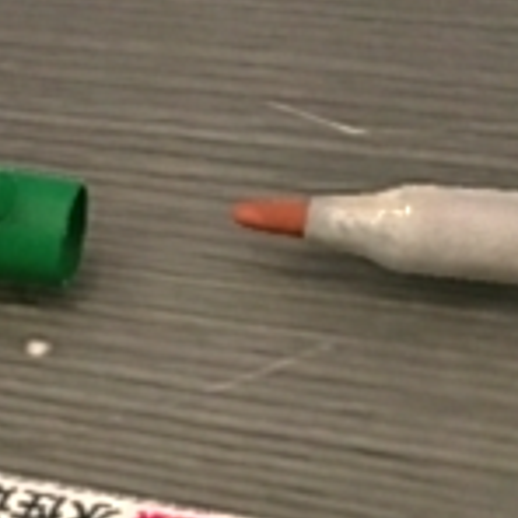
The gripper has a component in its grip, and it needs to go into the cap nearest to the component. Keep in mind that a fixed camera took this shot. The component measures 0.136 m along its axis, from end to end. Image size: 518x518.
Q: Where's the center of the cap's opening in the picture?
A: (74, 235)

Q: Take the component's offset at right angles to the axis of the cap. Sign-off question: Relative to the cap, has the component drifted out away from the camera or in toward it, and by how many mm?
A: Out away from the camera, 6 mm

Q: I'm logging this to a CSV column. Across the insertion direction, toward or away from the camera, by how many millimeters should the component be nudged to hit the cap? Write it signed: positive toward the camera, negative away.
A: 6

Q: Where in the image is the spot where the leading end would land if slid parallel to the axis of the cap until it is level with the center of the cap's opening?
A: (94, 196)

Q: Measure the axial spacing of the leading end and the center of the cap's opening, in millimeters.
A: 14 mm

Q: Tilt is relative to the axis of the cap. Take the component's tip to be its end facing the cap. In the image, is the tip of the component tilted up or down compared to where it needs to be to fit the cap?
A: down

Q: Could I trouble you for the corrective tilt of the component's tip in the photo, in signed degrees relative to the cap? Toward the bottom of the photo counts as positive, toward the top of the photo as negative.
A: -3°

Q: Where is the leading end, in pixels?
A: (232, 213)
